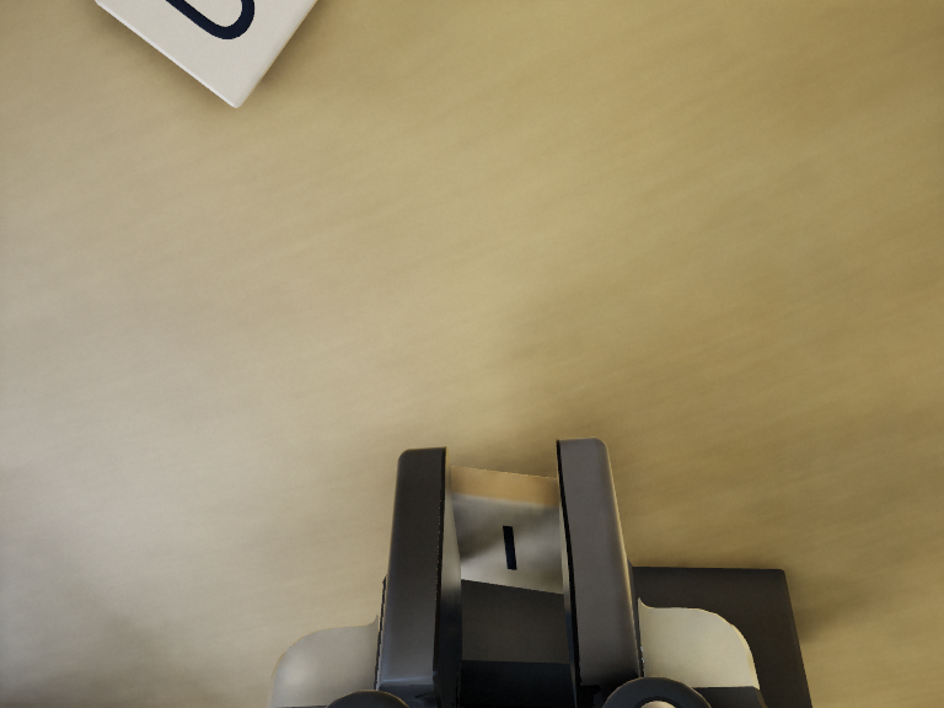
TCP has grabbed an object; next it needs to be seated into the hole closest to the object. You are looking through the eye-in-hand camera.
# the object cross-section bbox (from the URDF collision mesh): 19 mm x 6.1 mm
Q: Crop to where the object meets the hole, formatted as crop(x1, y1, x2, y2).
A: crop(310, 348, 670, 708)
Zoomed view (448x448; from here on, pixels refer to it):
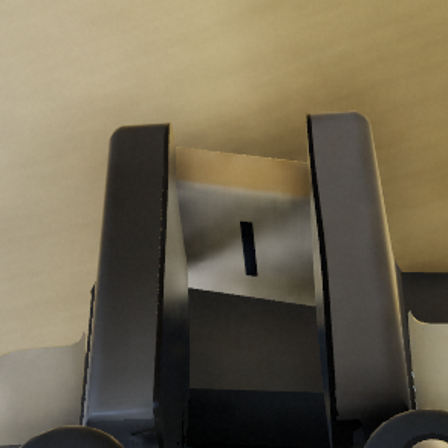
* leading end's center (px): (259, 279)
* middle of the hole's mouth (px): (245, 419)
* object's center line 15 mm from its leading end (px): (251, 197)
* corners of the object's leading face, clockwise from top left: (189, 249), (341, 270), (333, 312), (177, 288)
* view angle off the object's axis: 37.4°
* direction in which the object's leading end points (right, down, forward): [0.09, 0.77, 0.63]
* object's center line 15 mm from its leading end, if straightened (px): (250, 190)
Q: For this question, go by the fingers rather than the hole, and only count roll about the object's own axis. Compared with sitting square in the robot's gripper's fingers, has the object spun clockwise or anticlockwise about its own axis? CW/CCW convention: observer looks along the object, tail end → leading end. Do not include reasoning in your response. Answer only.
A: clockwise
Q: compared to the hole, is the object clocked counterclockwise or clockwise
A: clockwise
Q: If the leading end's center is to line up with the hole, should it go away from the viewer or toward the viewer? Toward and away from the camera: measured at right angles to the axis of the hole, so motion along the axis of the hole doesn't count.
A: toward
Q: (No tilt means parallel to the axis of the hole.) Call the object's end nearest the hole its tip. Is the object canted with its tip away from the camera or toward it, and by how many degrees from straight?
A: Tip away from the camera, 3.9°
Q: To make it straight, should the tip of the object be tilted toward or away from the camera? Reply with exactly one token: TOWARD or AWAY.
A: TOWARD
